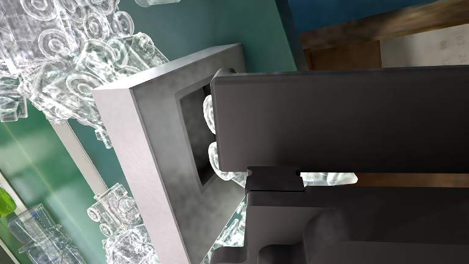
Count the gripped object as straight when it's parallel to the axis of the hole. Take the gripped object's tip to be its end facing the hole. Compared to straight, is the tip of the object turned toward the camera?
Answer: No
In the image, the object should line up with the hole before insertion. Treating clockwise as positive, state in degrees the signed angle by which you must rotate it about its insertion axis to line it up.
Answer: -3°
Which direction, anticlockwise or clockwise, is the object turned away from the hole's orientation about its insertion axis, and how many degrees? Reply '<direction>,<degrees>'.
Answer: clockwise,3
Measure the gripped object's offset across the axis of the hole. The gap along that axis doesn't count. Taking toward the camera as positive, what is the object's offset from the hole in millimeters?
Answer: -6.5 mm
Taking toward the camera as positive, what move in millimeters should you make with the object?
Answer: 6.5 mm
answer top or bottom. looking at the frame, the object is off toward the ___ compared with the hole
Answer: top
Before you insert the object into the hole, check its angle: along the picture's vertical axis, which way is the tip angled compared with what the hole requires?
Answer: Up
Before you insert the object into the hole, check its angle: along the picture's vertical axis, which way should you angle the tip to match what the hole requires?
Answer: Down
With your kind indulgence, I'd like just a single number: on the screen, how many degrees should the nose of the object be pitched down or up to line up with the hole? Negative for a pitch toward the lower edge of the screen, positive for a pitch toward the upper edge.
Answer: -14°
